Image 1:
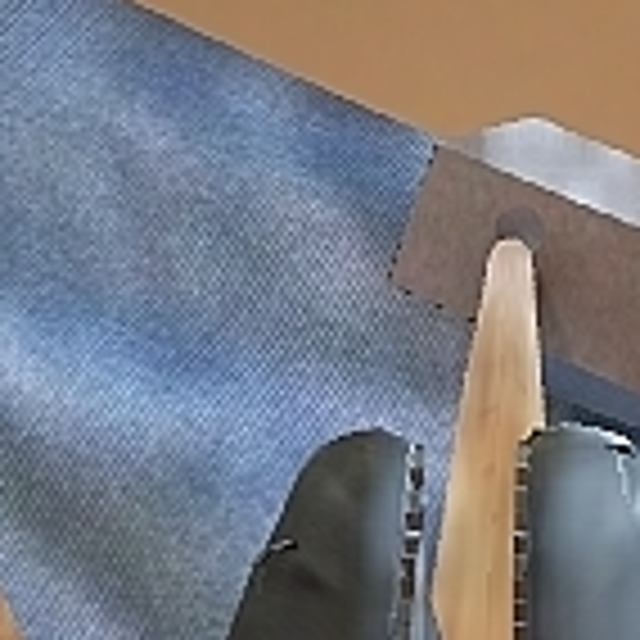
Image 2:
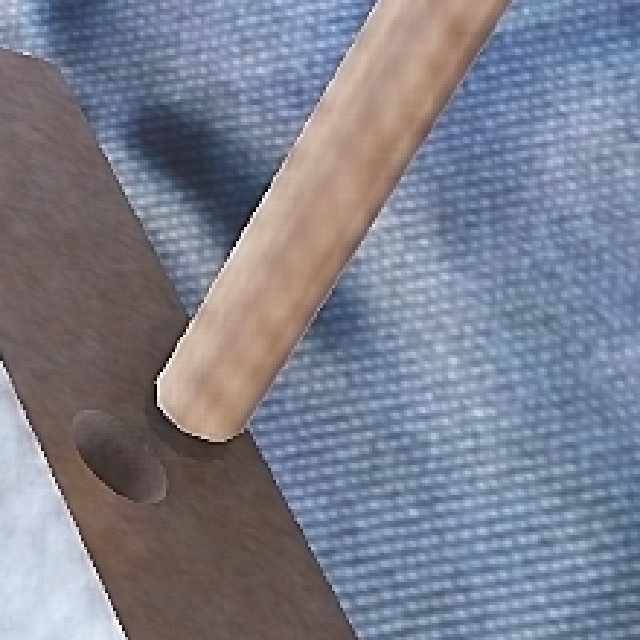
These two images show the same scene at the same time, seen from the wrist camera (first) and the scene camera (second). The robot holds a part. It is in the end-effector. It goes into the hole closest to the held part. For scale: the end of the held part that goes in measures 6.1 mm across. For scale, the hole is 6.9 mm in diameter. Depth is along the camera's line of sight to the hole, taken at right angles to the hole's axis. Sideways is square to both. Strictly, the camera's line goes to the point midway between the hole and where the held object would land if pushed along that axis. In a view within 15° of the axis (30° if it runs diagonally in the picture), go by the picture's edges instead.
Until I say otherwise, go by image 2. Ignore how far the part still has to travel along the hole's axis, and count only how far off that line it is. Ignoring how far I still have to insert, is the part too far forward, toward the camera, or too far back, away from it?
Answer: It's too far back.

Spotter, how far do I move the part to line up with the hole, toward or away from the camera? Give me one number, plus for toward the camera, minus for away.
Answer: +3.3 mm
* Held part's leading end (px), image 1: (510, 260)
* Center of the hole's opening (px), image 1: (519, 230)
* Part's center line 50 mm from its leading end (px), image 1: (507, 314)
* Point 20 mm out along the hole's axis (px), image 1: (482, 246)
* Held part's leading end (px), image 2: (190, 421)
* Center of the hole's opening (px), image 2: (119, 456)
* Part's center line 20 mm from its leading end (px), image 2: (358, 143)
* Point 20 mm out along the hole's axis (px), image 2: (344, 236)
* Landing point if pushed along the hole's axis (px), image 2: (157, 454)
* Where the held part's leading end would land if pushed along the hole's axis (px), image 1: (516, 257)
